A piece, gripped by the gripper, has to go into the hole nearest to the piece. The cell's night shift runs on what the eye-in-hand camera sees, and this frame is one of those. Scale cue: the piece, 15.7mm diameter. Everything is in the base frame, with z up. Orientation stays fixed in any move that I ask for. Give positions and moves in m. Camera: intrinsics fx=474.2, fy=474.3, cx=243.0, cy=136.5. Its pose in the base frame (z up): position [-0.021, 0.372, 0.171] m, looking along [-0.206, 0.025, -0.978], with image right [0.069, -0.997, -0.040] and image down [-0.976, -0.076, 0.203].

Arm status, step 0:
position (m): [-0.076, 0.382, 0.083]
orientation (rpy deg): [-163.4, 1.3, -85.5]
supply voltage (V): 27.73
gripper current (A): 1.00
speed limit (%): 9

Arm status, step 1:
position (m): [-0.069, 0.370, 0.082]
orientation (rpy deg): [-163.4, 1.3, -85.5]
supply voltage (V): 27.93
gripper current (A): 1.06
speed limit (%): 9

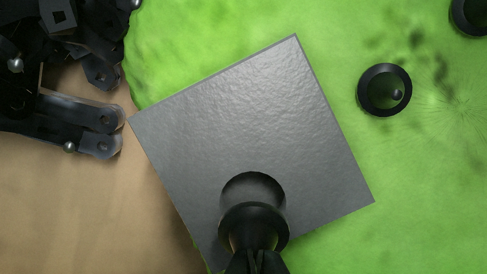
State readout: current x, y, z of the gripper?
[-0.069, 0.370, 0.082]

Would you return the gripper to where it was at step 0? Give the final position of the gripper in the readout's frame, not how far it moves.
[-0.076, 0.382, 0.083]
